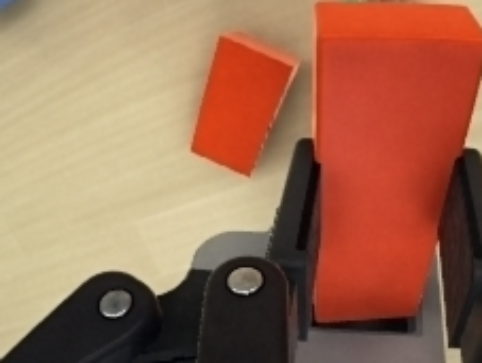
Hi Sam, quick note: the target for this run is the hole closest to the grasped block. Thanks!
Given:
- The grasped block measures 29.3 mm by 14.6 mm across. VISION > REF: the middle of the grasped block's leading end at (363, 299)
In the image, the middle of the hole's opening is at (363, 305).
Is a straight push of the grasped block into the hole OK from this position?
No. Twist the grasped block 7.6 deg clockwise, as seen from its back end. Then push it straight in.
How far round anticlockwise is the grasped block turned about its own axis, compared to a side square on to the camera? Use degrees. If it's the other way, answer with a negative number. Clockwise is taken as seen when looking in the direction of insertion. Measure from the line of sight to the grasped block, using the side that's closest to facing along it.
13.4
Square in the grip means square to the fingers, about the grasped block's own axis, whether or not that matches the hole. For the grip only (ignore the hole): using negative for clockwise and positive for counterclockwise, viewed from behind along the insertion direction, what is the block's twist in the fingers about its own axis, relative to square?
9.4°
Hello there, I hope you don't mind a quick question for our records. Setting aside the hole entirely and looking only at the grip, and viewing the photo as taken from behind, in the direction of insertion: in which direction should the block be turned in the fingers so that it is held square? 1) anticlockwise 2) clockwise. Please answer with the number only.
2
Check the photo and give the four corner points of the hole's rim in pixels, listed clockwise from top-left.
(312, 279), (413, 285), (416, 333), (308, 327)
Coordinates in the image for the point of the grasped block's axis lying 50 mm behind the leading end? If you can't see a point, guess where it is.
(380, 176)
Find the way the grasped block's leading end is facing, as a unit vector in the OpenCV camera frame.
[-0.06, 0.68, 0.73]
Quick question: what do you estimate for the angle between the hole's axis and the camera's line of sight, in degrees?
30.5 deg
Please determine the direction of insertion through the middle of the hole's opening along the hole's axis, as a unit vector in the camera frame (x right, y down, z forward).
[-0.08, 0.66, 0.75]
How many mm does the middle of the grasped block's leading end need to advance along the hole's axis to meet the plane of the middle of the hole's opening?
3 mm
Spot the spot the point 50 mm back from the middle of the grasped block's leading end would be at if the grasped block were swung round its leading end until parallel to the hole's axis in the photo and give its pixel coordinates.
(383, 181)
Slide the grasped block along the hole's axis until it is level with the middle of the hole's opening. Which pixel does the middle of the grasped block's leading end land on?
(362, 305)
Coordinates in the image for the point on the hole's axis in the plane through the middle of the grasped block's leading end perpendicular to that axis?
(364, 300)
